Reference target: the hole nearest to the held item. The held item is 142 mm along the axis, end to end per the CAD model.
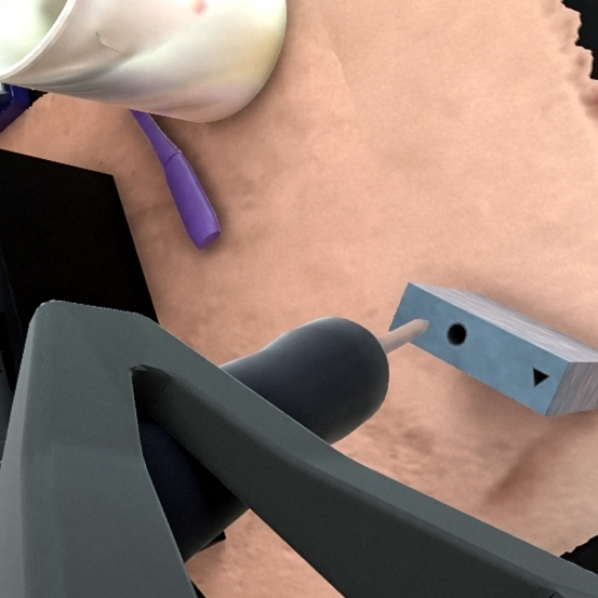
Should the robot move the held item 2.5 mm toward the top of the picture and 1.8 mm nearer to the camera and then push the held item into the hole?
No. That move goes the wrong way. Tilt the held item's back end 11° toward the top of the picture and 13° further from the camera, pivoting on its leading end. Shift the held item 2.5 mm toward the bottom of the picture and 1.8 mm nearer to the camera. Then push it straight in.
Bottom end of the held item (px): (427, 322)
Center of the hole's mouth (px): (456, 334)
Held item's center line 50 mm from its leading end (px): (354, 364)
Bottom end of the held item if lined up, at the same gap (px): (432, 332)
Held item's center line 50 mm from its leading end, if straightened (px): (308, 312)
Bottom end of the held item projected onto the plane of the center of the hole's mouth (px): (451, 324)
